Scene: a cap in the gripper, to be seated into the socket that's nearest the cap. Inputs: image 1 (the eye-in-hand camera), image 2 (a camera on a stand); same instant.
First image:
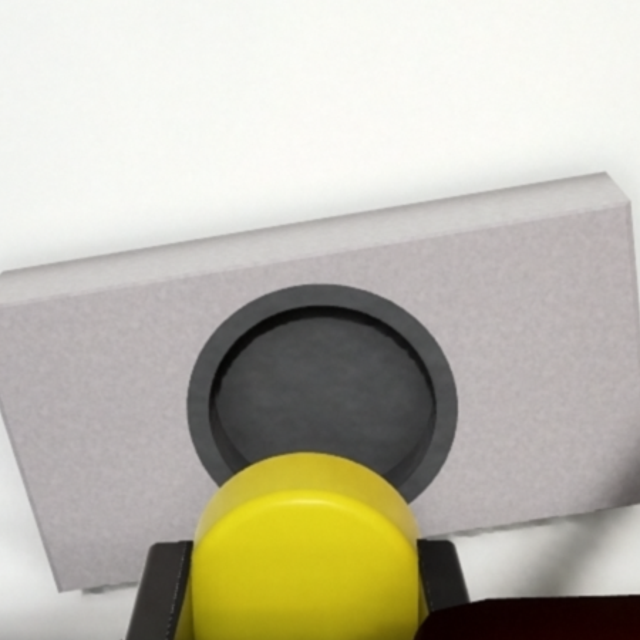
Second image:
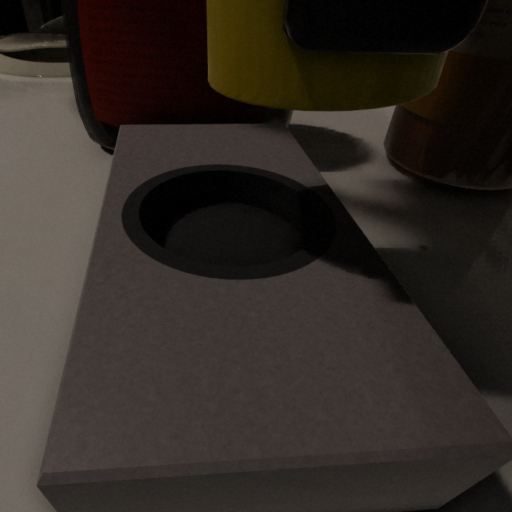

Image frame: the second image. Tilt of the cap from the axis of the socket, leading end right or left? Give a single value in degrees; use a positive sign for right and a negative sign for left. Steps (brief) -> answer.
Leading end at (315, 76)
10 mm back along its center line: (325, 9)
If it were straight, that would be at (329, 9)
The difference has a component of 3.9 px left
At about 6.19 px/mm, that's 3.9 / 6.19 = 0.6 mm
Its tail end leans asin(0.6 / 10) = 3° that way, so its leading end points right
Answer: 3
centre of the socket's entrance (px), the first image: (322, 413)
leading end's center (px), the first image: (308, 558)
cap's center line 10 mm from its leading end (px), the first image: (305, 586)
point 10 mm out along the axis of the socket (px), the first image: (321, 435)
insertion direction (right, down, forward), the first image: [-0.02, -0.40, 0.92]
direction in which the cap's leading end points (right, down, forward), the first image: [-0.01, -0.34, 0.94]
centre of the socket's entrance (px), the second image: (227, 209)
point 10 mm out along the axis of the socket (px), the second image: (230, 171)
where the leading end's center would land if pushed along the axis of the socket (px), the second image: (284, 217)
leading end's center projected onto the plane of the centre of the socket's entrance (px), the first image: (314, 478)
